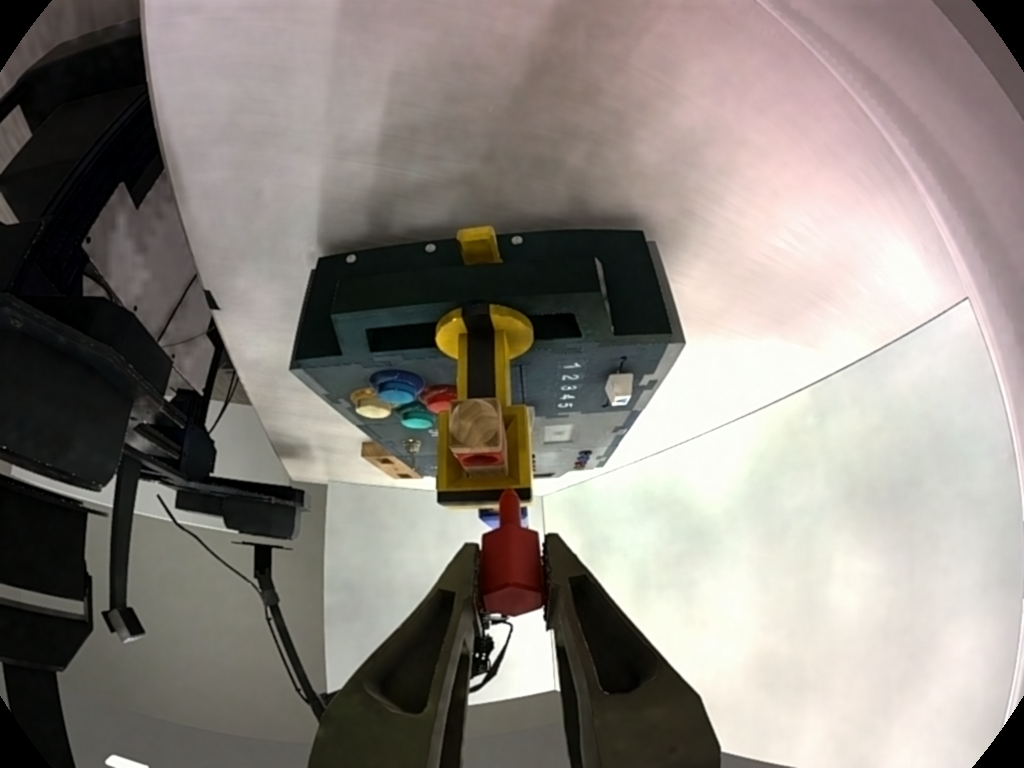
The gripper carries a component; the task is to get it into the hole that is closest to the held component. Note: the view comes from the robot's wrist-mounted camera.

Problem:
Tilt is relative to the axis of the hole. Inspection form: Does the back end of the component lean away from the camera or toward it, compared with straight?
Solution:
The back end leans 36° toward the camera.

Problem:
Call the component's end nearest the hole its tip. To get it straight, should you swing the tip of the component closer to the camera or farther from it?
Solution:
closer

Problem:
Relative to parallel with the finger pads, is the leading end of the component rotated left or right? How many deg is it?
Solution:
0°

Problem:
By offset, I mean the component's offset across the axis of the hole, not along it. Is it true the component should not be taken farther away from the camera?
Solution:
Yes

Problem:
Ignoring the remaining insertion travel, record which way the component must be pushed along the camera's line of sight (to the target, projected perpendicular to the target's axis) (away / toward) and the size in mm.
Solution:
Toward, 2 mm
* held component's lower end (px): [509, 490]
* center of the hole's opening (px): [480, 459]
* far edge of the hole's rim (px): [480, 463]
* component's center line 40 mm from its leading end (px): [512, 590]
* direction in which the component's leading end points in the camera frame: [-0.03, -0.50, 0.87]
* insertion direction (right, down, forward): [-0.04, -0.91, 0.41]
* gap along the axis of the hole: 11 mm
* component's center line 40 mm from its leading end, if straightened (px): [513, 607]
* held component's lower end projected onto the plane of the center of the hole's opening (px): [508, 460]
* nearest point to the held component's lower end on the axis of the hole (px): [480, 490]
